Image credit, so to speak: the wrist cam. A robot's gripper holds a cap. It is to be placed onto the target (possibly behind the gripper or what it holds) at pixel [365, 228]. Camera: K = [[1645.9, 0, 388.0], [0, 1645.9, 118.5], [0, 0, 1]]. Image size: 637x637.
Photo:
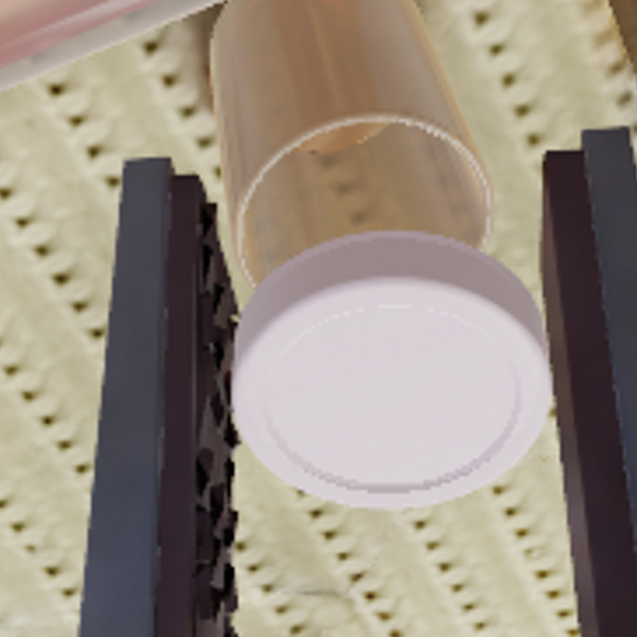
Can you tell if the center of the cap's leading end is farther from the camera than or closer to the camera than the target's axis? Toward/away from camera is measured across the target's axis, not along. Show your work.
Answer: Leading end at [390, 349], target at [365, 228]
Gap along the axis ≈ 10.4 mm
Pushed straight on, it lands at [368, 270]
Its miss has a component of 41.3 px farther from the camera
Scale that way ≈ 10.15 px/mm
Offset = 41.3 / 10.15 = 4.1 mm
=> farther

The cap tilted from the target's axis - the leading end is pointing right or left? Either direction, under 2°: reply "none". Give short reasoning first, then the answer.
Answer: Leading end at [390, 349]
10 mm back along its center line: [391, 447]
If it were straight, that would be at [413, 437]
The difference has a component of 23.9 px left
At about 14.23 px/mm, that's 23.9 / 14.23 = 1.7 mm
Its rear end leans asin(1.7 / 10) = 10° that way, so its leading end points right
=> right

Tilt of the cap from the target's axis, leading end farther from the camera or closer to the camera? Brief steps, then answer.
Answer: If it were straight, the cap would be seen about 39° from end-on
It's seen about 43° from end-on
Its rear end leans 43 - 39 = 4° farther from the camera, so its leading end points closer to the camera
=> closer

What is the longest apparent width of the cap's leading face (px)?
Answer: 312 px

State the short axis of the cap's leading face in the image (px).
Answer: 229 px

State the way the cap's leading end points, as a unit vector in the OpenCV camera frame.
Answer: [-0.01, -0.58, 0.82]

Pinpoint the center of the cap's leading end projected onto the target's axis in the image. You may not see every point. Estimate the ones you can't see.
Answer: [387, 306]
